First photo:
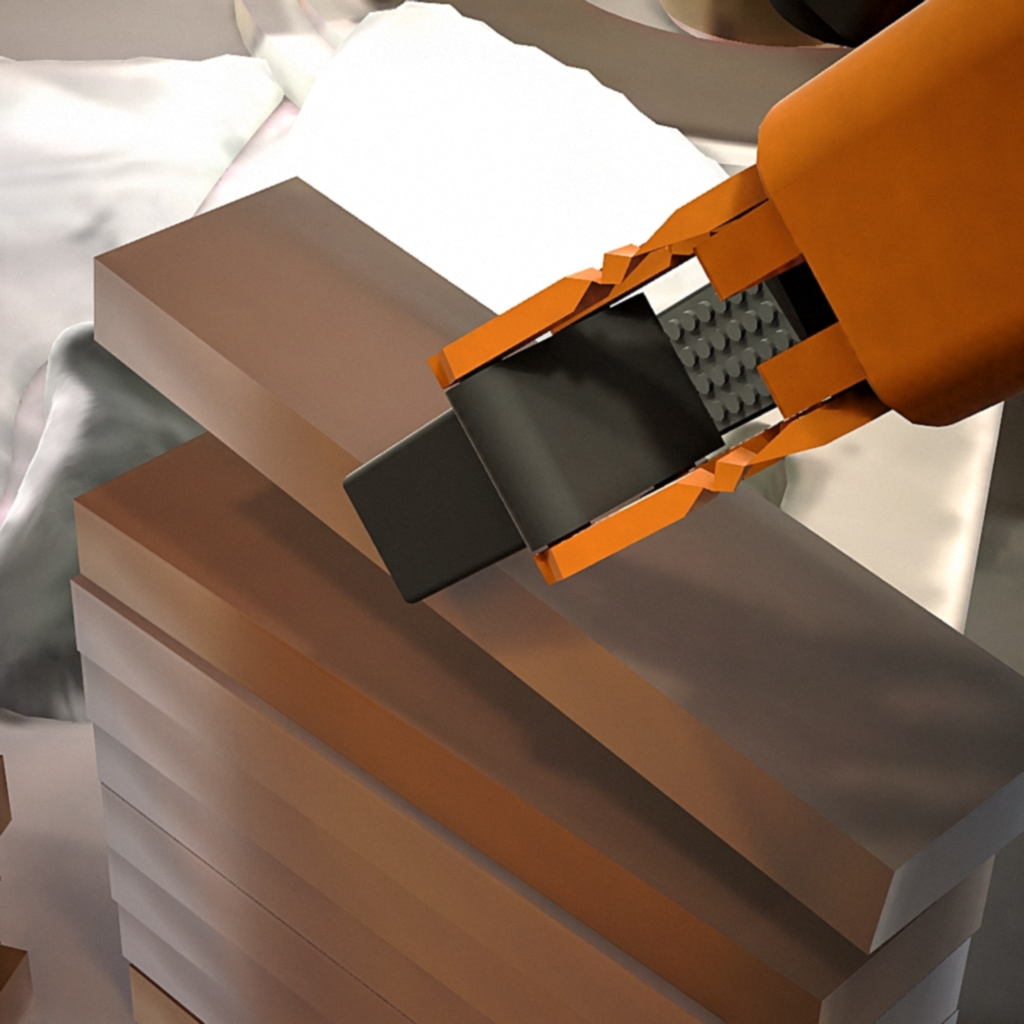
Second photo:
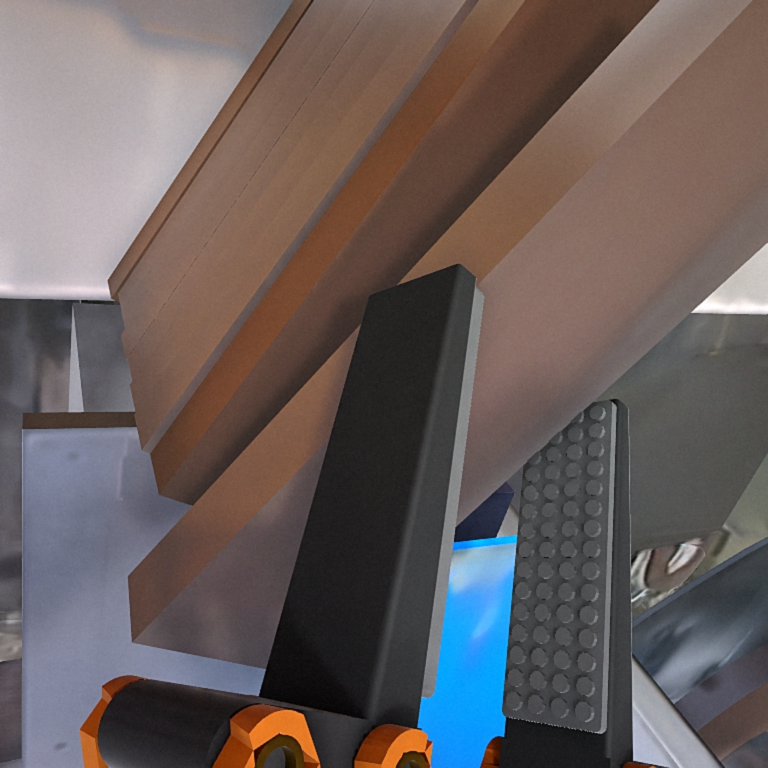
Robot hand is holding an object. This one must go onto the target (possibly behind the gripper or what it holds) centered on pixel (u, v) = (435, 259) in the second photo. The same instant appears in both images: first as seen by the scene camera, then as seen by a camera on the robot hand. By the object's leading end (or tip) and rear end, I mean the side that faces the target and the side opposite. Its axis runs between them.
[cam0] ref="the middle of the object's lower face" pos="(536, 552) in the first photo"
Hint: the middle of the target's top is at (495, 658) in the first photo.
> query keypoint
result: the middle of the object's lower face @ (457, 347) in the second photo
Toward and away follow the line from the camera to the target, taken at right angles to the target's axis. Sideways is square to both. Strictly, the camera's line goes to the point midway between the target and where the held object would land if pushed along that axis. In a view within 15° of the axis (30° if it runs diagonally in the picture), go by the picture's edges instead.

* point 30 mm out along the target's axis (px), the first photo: (500, 517)
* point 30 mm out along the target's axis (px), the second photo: (497, 313)
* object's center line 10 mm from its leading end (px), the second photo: (477, 374)
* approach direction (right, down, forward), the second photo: [-0.38, -0.52, 0.77]
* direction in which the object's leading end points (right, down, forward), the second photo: [-0.32, -0.60, 0.74]
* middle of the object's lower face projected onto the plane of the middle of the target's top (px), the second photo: (401, 289)
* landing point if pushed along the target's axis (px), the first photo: (530, 694)
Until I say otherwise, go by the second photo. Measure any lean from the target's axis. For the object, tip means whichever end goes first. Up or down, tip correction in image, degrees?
Down 6°
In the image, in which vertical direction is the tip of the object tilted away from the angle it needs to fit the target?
Up
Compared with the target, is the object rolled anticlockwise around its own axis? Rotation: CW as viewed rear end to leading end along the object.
no
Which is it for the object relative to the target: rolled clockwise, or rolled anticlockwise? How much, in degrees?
2° clockwise
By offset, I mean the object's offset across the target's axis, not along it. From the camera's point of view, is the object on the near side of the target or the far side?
The near side.
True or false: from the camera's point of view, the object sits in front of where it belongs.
True
